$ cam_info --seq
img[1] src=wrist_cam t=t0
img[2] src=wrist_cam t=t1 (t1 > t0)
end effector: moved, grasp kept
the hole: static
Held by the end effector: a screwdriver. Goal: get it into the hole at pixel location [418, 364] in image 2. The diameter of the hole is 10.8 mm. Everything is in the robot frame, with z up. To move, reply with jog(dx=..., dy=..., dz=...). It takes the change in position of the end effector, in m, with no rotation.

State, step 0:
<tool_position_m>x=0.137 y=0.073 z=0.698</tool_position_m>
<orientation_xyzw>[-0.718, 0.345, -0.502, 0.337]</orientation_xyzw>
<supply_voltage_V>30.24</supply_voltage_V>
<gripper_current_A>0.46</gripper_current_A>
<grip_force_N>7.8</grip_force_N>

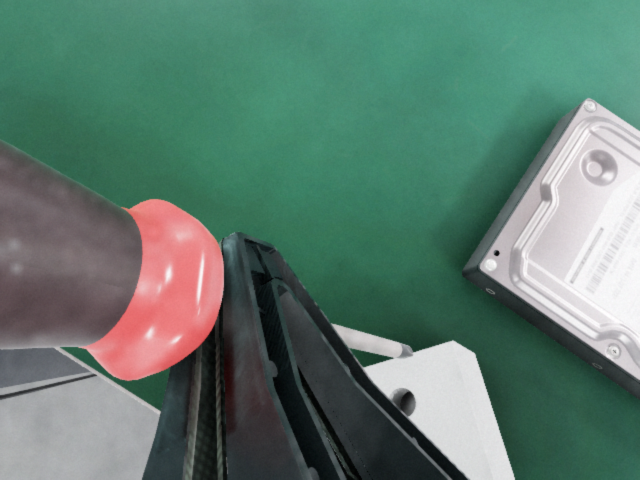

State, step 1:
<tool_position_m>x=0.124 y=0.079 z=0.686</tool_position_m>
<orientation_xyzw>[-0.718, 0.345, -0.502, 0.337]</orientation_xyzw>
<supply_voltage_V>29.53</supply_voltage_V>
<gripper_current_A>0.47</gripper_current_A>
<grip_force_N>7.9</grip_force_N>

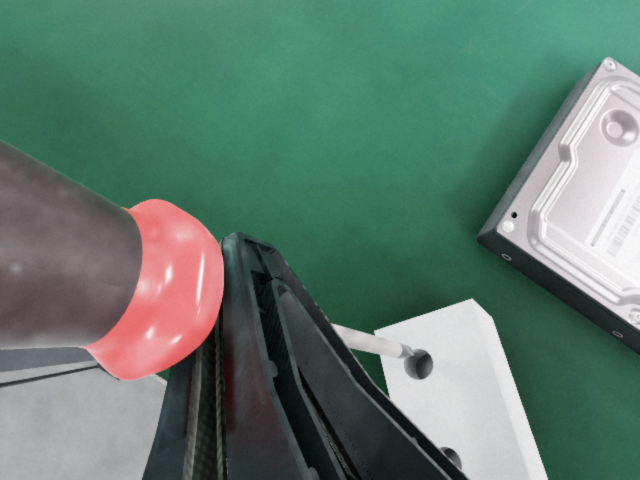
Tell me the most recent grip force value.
7.9 N
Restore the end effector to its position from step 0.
jog(dx=0.013, dy=-0.006, dz=0.012)
